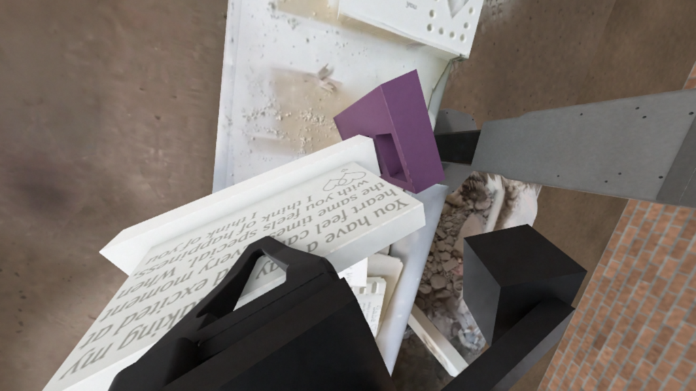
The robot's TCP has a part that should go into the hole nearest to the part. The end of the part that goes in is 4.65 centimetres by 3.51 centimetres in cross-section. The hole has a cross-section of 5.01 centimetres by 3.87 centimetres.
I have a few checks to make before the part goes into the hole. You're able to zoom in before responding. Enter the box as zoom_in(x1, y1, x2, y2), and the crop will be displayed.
zoom_in(240, 40, 450, 250)
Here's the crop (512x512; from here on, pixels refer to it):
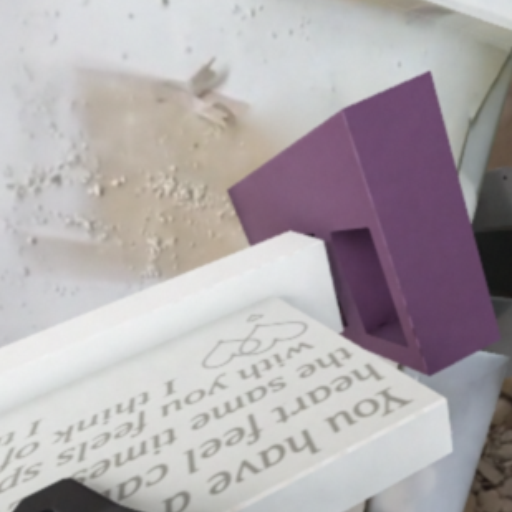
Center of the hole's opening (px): [318, 280]
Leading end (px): [317, 280]
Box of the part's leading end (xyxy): [290, 229, 344, 331]
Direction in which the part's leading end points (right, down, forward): [0.89, -0.42, 0.21]
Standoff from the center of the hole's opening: 5.8 mm
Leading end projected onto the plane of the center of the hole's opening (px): [327, 275]
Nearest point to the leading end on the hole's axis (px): [308, 284]
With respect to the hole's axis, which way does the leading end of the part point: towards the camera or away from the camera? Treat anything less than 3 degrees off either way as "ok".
Away
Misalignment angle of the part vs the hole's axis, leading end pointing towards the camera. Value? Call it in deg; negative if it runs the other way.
-5
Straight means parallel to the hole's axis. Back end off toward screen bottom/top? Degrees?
Toward screen top, 2°
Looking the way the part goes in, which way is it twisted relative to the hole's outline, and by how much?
Clockwise, 11°
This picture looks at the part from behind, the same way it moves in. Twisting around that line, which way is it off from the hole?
Clockwise.
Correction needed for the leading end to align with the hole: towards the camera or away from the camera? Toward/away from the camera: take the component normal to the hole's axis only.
Away
